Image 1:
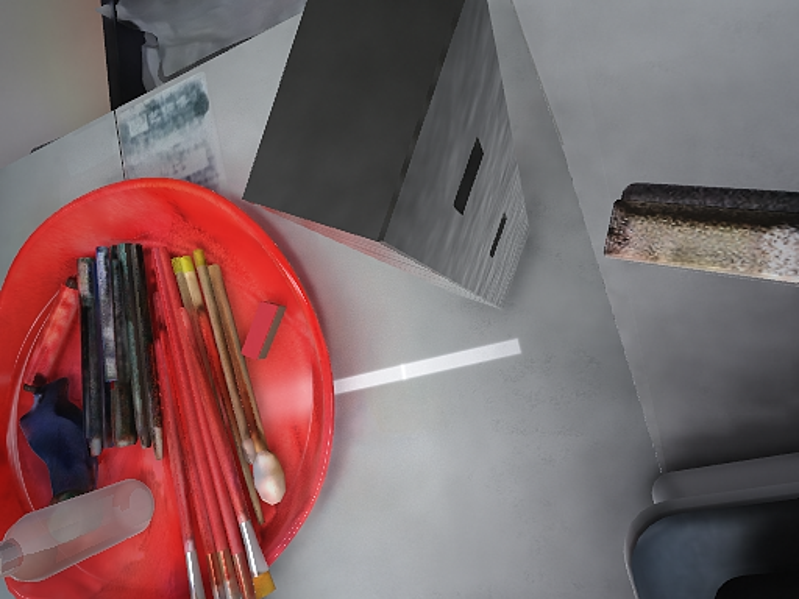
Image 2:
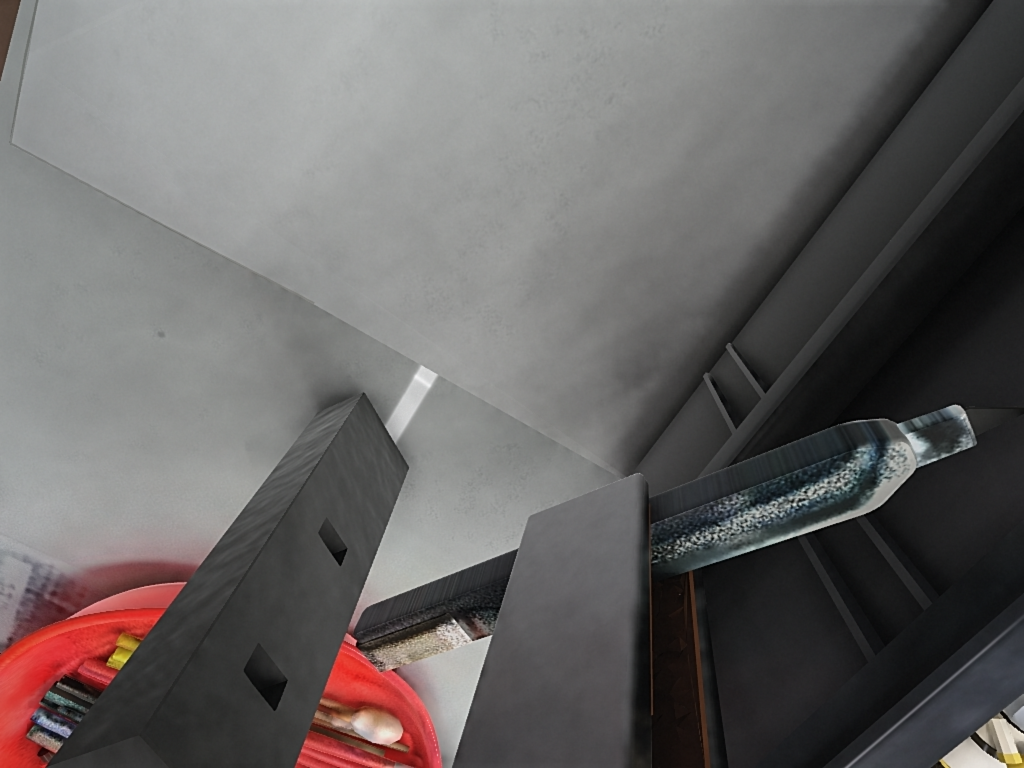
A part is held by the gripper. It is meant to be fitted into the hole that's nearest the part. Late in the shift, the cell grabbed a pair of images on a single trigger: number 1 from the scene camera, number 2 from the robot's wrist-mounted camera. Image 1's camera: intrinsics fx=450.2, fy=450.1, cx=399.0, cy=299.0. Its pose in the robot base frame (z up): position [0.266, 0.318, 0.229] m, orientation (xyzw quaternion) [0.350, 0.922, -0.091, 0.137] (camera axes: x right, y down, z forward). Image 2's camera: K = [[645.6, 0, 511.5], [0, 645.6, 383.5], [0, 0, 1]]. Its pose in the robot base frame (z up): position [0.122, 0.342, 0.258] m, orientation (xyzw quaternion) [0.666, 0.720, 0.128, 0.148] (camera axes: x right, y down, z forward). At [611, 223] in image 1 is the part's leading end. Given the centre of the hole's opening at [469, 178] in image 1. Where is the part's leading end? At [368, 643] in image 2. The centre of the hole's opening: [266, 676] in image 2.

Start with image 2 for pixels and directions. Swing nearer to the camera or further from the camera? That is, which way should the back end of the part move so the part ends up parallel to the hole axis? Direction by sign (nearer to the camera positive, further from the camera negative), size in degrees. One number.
-11
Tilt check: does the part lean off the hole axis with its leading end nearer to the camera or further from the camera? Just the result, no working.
Further
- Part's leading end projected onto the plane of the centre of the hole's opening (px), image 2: [272, 676]
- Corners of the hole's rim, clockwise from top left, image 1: [477, 134], [483, 153], [461, 217], [452, 205]
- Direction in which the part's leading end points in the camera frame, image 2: [-0.83, 0.42, 0.37]
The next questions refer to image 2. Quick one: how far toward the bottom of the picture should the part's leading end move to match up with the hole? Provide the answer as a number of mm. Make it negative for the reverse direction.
0
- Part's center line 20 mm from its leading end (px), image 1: [740, 236]
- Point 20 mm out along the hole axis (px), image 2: [334, 653]
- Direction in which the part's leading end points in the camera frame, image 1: [-0.87, -0.19, 0.46]
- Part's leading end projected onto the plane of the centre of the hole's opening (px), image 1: [467, 187]
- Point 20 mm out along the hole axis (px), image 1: [567, 202]
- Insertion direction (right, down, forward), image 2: [-0.90, 0.38, 0.20]
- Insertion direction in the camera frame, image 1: [-0.89, -0.32, 0.32]
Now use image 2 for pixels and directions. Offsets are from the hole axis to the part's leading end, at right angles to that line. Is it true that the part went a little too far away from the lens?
Yes
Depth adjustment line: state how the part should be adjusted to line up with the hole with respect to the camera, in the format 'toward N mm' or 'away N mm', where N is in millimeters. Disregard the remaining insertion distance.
toward 2 mm
